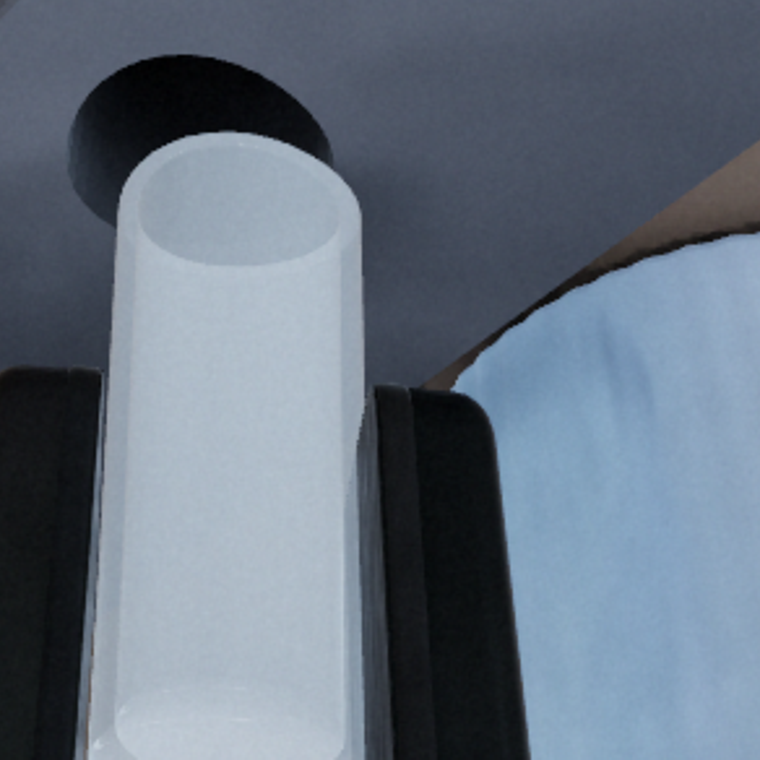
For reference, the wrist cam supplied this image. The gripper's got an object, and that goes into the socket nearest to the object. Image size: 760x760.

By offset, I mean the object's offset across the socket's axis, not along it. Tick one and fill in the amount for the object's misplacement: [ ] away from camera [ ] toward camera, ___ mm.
Away from camera, 2 mm
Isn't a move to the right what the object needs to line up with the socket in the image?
No
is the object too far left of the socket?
no
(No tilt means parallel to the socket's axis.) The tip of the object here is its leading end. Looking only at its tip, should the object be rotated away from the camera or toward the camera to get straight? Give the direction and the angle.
Away from the camera, 7°
